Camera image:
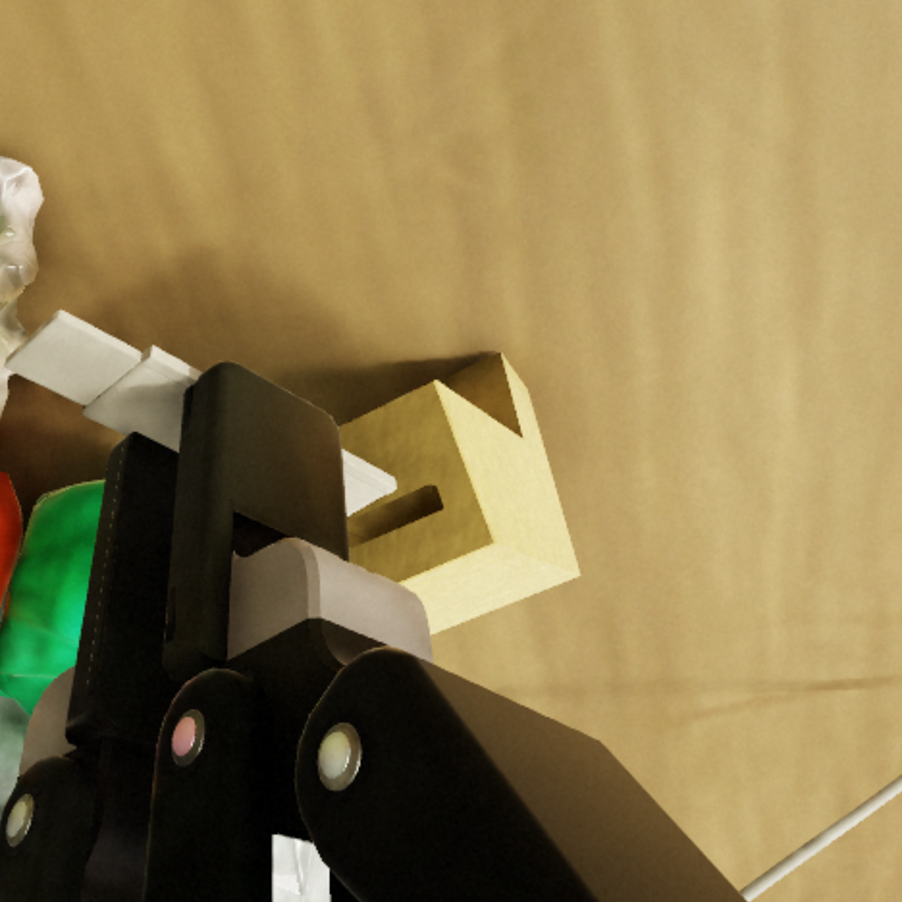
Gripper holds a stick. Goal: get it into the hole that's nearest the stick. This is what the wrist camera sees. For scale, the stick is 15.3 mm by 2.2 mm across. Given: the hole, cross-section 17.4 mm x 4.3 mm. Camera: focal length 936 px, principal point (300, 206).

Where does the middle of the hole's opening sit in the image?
(389, 517)
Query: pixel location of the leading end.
(358, 505)
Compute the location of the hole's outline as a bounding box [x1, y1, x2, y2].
[337, 481, 444, 552]
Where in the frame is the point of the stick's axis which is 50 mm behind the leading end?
(72, 358)
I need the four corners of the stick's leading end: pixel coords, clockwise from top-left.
(322, 520), (396, 476), (397, 489), (323, 533)
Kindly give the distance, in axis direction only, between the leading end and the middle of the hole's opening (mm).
8 mm
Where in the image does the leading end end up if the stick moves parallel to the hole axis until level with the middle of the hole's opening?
(381, 513)
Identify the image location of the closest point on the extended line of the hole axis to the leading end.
(367, 509)
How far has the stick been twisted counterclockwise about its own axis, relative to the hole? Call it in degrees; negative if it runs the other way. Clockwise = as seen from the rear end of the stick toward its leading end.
-2
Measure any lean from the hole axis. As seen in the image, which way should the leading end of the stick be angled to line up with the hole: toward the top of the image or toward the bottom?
top
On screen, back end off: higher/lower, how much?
Higher, 6°
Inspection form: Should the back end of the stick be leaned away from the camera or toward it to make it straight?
The back end should be leaned 22° toward the camera.
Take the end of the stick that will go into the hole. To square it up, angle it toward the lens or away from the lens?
Away from the lens
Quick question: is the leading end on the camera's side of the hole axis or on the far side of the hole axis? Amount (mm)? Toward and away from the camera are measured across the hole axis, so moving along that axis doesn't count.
far side, 2 mm
